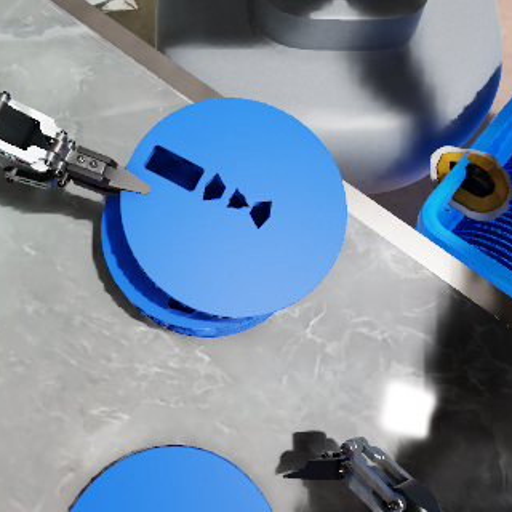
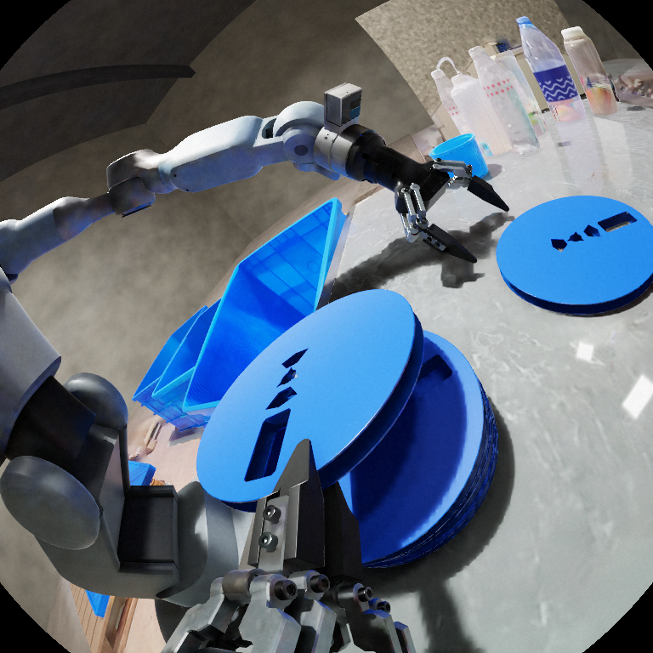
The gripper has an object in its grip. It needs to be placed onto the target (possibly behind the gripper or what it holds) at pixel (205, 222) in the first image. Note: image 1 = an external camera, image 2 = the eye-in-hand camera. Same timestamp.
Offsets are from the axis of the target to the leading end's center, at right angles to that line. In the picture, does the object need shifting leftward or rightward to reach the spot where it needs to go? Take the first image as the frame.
It needs shifting leftward.
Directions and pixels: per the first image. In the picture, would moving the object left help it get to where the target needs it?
Yes
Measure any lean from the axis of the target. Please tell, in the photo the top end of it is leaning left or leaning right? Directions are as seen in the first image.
right
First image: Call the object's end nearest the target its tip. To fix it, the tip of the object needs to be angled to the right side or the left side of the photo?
It needs to be angled to the right side.
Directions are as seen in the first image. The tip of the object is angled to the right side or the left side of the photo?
It is angled to the left side.
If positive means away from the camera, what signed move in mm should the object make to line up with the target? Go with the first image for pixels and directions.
-3 mm
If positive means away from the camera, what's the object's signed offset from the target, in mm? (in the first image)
+3 mm
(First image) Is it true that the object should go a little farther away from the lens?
No
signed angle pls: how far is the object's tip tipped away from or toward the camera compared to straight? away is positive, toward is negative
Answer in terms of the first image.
+4°
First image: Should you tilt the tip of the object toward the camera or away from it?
toward
